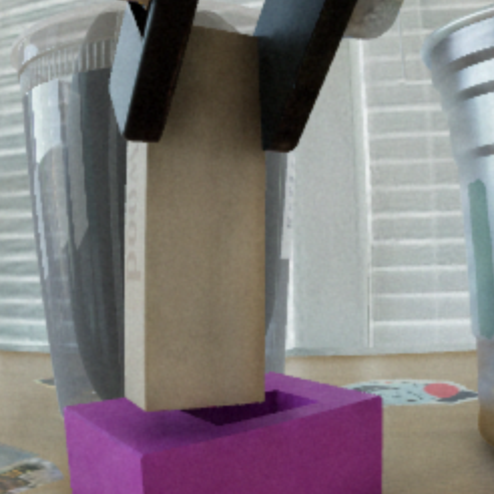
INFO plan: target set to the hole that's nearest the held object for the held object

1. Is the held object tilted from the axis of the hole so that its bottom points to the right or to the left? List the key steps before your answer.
Bottom at x=193, y=401
50 mm back along its center line: x=195, y=156
If it were straight, that would be at x=184, y=154
The difference has a component of 10.3 px to the right
At about 4.92 px/mm, that's 10.3 / 4.92 = 2.1 mm
Its back end leans asin(2.1 / 50) = 2° that way, so its bottom points to the left
Answer: Left
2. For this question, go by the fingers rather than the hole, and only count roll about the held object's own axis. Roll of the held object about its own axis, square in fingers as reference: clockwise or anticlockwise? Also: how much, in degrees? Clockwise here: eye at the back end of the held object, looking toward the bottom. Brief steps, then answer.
Across its bottom, its midline runs from x=134, y=405 to x=249, y=396
Square in the fingers, that would run from x=133, y=404 to x=250, y=396
So it's rolled about 1° anticlockwise
Answer: 1° anticlockwise
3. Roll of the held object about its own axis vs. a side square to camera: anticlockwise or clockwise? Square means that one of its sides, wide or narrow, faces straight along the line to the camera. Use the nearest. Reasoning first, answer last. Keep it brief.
Across its bottom, its midline runs from x=134, y=405 to x=249, y=396
Square to the camera, that would run from x=131, y=400 to x=256, y=400
So it's rolled about 22° anticlockwise
Answer: Anticlockwise
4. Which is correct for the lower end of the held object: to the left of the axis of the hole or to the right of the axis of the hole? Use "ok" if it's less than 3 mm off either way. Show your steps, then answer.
Bottom at x=193, y=401, hole at x=250, y=406
Gap along the axis ≈ 4.6 mm
Pushed straight in, it lands at x=195, y=422
Its miss has a component of 55.6 px to the left
Scale that way ≈ 4.7 px/mm
Offset = 55.6 / 4.7 = 11.8 mm
Answer: Left
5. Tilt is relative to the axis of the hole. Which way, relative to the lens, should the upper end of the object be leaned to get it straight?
Toward the lens
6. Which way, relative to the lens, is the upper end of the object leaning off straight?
Away from the lens
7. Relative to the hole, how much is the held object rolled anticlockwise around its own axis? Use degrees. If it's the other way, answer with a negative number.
-9
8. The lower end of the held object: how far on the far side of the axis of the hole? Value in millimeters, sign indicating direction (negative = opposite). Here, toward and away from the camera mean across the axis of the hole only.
-11.1
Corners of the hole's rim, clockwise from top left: x=178, y=409, x=275, y=389, x=321, y=401, x=218, y=426
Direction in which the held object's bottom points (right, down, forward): [0.00, 1.00, -0.09]
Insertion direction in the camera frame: [0.04, 1.00, -0.04]
